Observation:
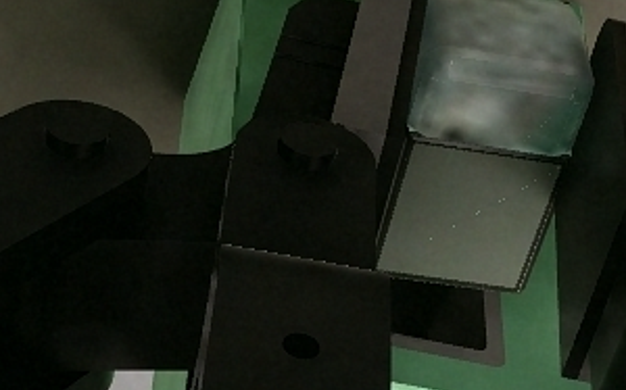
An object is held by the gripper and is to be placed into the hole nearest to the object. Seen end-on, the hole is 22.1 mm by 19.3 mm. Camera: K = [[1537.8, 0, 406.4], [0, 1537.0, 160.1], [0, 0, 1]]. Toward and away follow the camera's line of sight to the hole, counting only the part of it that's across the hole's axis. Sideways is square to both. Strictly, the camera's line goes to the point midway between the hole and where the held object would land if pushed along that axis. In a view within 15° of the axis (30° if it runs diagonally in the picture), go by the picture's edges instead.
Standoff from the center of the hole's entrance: 6.0 mm
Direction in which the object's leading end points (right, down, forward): [-0.23, 0.76, 0.61]
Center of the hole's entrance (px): (400, 272)
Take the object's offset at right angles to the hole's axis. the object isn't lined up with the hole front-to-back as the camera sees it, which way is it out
back, away from the camera
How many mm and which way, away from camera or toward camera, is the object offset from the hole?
2.1 mm away from the camera.
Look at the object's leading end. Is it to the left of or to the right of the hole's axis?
Right
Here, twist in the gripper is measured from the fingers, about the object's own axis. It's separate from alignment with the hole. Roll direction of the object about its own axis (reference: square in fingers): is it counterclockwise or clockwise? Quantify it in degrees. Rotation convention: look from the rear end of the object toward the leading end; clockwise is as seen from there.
9° counterclockwise
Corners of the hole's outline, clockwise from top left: (316, 195), (478, 231), (487, 352), (312, 316)
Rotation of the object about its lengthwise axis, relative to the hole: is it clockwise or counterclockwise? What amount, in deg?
0°
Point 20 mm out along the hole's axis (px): (459, 165)
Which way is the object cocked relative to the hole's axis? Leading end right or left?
Right
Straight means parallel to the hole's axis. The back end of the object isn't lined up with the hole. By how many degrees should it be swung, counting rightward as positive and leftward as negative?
+9°
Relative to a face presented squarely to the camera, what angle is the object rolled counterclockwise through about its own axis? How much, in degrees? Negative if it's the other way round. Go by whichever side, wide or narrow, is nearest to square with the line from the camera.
16
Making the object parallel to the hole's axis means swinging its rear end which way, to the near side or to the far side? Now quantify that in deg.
4° to the near side
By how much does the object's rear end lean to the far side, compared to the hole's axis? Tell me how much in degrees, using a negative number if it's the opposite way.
4
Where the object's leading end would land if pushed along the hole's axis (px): (420, 270)
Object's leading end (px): (438, 239)
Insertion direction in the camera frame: [-0.34, 0.66, 0.67]
